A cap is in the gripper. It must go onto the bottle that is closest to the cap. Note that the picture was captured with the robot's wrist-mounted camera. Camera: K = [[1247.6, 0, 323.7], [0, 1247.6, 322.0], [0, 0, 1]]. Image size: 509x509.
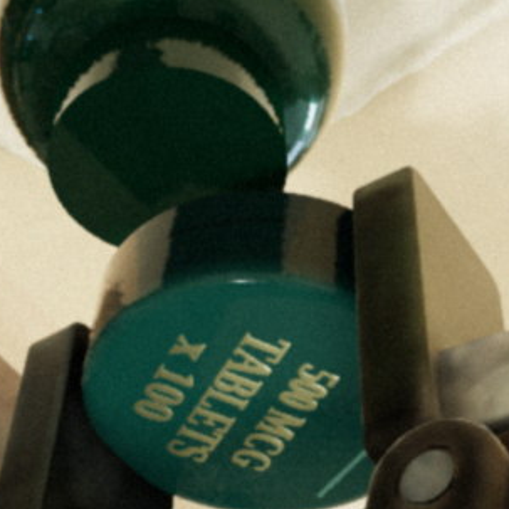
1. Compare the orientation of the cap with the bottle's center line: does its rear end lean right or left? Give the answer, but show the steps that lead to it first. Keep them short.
Leading end at x=269, y=320
10 mm back along its center line: x=264, y=384
If it were straight, that would be at x=273, y=384
The difference has a component of 8.6 px left
At about 9.03 px/mm, that's 8.6 / 9.03 = 1.0 mm
Its rear end leans asin(1.0 / 10) = 6° that way, so its leading end points right
Final answer: Left
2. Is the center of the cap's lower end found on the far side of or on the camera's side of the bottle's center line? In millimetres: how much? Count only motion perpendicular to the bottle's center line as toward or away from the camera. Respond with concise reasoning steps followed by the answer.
Leading end at x=269, y=320, bottle at x=168, y=168
Gap along the axis ≈ 24.2 mm
Pushed straight on, it lands at x=262, y=190
Its miss has a component of 22.7 px away from the camera
Scale that way ≈ 6.14 px/mm
Offset = 22.7 / 6.14 = 3.7 mm
Final answer: Far side, 3.7 mm
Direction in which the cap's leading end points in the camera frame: [0.03, -0.71, 0.71]
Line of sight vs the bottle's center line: 38 degrees
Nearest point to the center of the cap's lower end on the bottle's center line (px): x=164, y=299
